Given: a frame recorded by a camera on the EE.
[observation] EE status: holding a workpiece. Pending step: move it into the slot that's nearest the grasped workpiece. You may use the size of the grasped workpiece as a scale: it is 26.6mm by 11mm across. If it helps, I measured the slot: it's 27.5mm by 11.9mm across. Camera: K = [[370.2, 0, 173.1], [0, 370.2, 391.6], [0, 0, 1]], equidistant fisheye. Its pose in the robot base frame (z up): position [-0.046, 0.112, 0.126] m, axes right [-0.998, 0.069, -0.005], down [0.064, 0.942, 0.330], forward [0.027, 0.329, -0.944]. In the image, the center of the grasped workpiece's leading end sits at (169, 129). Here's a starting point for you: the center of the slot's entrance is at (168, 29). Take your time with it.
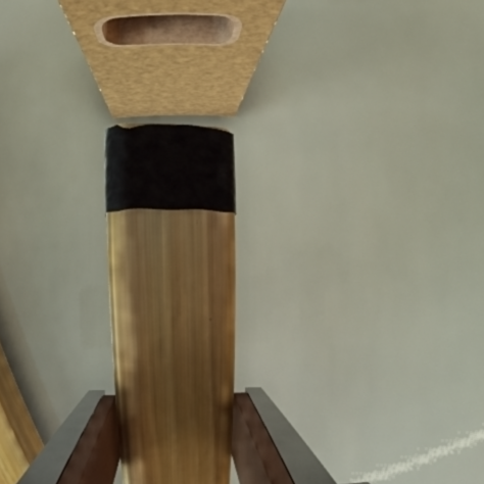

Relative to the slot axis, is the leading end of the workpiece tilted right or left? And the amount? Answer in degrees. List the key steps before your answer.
Leading end at (169, 129)
50 mm back along its center line: (174, 360)
If it were straight, that would be at (172, 359)
The difference has a component of 1.3 px right
At about 4.65 px/mm, that's 1.3 / 4.65 = 0.3 mm
Its tail end leans asin(0.3 / 50) = 0° that way
=> 0°

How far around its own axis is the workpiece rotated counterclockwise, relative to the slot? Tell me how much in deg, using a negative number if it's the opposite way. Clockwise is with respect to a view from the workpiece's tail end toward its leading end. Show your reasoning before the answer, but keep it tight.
Across its leading end, its midline runs from (104, 129) to (230, 134)
Matched to the slot, that would run from (105, 133) to (232, 130)
So it's rolled about 10° clockwise
=> -10

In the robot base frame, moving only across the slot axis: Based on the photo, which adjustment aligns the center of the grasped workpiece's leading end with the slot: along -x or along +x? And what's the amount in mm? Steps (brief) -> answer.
Move right ≈ 0.1 mm, along [-1.00, 0.05, -0.01]
Move to the far side ≈ -4.2 mm, along [0.01, 0.00, -1.00]
x: 0.1 × -1.0 + -4.2 × 0.01 = -0.1 mm
=> 0.1 mm -x

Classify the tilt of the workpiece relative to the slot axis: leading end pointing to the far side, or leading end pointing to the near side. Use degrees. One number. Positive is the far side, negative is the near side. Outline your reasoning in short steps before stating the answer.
If it were straight, the workpiece would be seen about 69° from end-on
It's seen about 68° from end-on
Its tail end leans 69 - 68 = 1° to the near side, so its leading end points to the far side
=> 1

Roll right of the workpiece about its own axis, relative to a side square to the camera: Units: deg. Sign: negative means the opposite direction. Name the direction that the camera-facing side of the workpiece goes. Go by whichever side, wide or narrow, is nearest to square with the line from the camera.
10

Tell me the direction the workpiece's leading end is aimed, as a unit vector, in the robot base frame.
[-0.05, -1.00, -0.02]

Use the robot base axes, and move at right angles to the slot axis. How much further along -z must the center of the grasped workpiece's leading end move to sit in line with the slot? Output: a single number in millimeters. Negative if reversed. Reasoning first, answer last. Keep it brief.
Move right ≈ 0.1 mm, along [-1.00, 0.05, -0.01]
Move to the far side ≈ -4.2 mm, along [0.01, 0.00, -1.00]
z: 0.1 × -0.01 + -4.2 × -1.0 = 4.2 mm
=> -4.2

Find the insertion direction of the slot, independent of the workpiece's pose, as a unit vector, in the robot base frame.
[-0.05, -1.00, 0.00]

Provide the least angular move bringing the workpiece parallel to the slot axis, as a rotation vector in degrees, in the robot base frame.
[-1, 0, 0]

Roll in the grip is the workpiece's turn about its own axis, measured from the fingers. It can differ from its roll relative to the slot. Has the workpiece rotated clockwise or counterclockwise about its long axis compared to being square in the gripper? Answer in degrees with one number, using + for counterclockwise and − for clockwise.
-10

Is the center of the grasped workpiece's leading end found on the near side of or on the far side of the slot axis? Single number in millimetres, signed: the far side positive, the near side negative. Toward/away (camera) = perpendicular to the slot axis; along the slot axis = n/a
4.2

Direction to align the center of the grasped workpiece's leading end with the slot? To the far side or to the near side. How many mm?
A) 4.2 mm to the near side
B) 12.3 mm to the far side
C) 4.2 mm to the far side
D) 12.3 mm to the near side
A

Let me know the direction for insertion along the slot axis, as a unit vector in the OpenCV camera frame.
[-0.01, -0.94, -0.33]

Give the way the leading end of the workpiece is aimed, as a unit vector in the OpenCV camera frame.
[-0.02, -0.95, -0.31]

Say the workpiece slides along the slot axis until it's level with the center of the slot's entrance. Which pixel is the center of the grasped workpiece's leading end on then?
(167, 39)
